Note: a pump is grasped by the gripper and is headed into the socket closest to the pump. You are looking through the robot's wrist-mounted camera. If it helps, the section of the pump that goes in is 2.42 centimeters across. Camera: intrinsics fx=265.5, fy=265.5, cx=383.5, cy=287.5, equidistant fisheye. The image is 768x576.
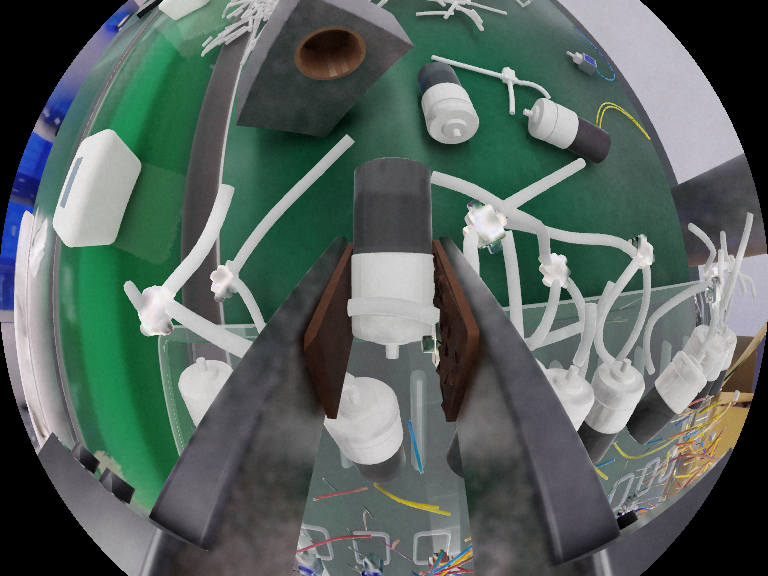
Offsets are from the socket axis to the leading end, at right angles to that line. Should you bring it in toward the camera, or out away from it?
In toward the camera

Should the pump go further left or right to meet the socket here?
left

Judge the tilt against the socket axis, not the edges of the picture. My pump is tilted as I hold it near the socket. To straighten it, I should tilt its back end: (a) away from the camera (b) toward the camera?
b

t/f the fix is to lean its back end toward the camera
true

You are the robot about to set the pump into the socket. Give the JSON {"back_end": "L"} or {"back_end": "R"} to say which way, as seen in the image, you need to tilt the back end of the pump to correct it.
{"back_end": "R"}
